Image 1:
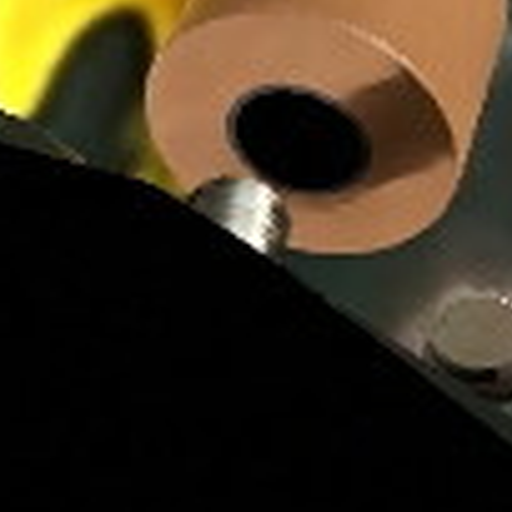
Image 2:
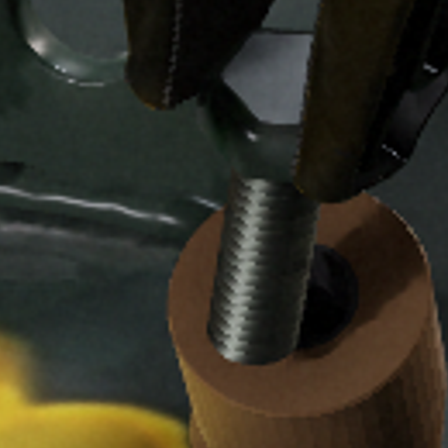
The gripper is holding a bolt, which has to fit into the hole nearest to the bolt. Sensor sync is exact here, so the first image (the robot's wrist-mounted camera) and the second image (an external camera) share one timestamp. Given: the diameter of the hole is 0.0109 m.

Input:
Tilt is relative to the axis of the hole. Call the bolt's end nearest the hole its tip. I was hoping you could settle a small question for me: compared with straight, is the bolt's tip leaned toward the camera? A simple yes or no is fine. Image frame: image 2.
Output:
Yes
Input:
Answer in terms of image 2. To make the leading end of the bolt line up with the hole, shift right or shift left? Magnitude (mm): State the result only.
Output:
right, 5.6 mm
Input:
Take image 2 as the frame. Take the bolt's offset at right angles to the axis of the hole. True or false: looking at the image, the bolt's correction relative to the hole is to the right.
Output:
True
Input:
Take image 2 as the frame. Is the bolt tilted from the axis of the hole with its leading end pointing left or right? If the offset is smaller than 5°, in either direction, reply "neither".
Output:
left
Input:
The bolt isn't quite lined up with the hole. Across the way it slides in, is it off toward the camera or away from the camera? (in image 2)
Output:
toward
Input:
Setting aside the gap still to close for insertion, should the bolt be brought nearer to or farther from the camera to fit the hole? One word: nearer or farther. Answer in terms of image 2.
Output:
farther
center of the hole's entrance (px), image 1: [298, 141]
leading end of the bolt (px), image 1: [235, 220]
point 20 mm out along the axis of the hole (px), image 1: [219, 319]
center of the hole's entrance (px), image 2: [298, 295]
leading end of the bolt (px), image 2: [251, 337]
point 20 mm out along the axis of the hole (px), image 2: [277, 203]
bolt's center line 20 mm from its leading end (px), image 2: [274, 196]
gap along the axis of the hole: 4.1 mm
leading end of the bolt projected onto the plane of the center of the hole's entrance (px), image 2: [256, 355]
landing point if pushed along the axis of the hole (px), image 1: [250, 187]
